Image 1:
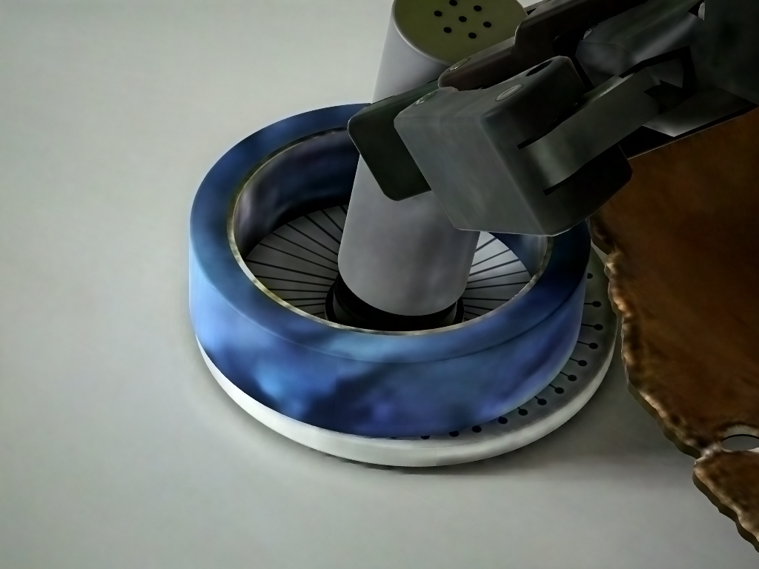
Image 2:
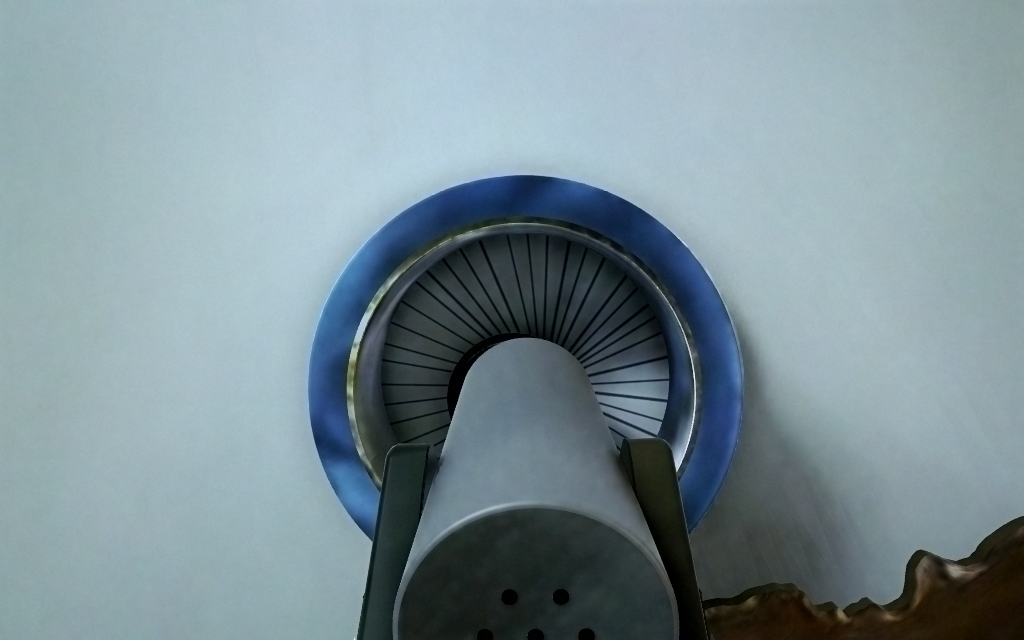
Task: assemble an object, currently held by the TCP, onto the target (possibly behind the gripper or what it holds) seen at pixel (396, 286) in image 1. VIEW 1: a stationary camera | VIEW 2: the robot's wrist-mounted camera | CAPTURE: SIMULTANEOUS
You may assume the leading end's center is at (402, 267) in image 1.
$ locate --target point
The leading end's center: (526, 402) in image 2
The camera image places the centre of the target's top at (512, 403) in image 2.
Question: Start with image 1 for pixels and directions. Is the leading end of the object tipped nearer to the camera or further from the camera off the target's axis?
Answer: further
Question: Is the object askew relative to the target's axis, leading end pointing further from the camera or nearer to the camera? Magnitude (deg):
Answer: 3.7° further
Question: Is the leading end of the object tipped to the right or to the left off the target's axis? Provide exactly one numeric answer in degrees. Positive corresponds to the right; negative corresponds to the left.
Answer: -6.7
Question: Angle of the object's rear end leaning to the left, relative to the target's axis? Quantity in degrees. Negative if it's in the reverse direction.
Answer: -6.7
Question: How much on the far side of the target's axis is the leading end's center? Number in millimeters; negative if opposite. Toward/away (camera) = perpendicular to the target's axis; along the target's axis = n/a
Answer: 3.5
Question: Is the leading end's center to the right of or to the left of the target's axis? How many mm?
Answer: 1.3 mm right
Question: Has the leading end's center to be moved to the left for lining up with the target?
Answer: yes
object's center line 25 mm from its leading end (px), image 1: (420, 192)
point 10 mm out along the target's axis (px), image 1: (398, 255)
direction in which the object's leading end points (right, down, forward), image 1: [-0.16, 0.69, 0.71]
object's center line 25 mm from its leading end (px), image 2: (528, 443)
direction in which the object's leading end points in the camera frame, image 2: [0.01, -0.19, 0.98]
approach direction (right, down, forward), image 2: [0.03, -0.06, 1.00]
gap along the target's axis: 3.2 mm
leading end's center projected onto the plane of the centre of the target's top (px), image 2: (527, 399)
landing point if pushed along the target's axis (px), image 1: (402, 277)
